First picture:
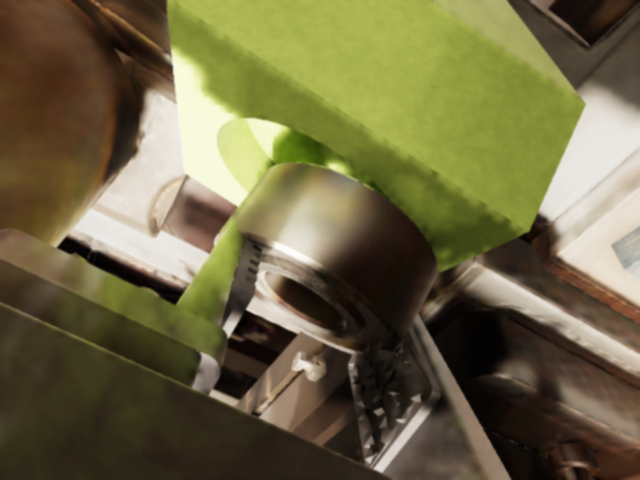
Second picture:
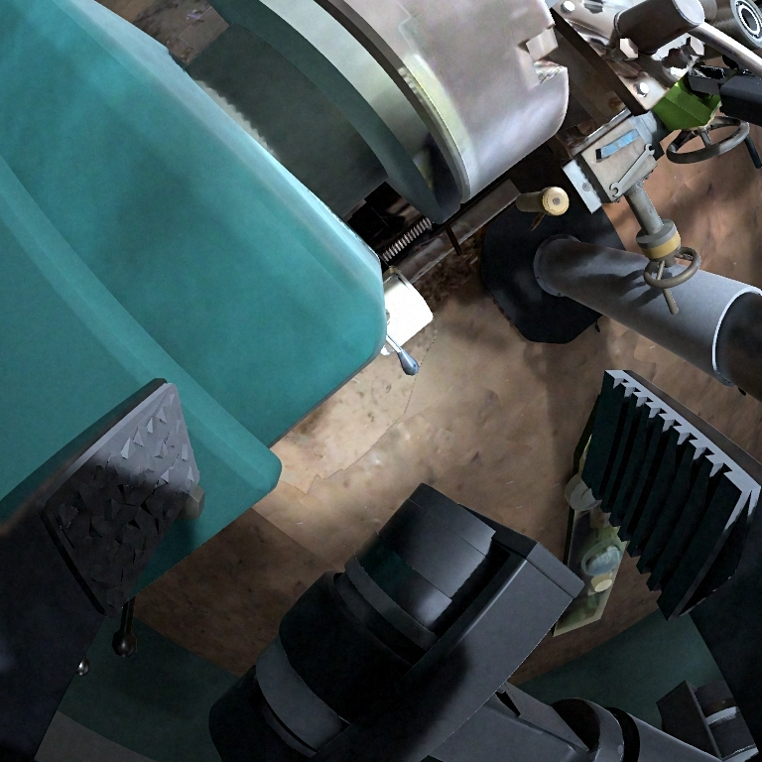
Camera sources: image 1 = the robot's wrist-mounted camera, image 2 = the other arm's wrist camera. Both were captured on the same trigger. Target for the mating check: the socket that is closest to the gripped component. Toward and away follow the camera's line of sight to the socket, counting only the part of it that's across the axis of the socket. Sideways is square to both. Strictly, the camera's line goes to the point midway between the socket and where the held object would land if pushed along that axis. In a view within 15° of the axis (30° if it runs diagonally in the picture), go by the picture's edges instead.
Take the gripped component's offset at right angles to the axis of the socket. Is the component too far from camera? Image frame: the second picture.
No

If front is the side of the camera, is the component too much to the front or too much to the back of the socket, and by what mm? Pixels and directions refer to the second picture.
Too much to the front, 13 mm.

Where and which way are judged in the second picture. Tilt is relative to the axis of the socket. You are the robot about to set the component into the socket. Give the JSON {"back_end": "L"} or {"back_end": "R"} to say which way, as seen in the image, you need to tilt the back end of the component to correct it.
{"back_end": "L"}

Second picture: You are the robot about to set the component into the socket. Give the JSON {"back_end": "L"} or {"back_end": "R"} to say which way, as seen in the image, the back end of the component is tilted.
{"back_end": "R"}

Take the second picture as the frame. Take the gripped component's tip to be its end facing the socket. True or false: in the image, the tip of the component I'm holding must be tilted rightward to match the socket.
True
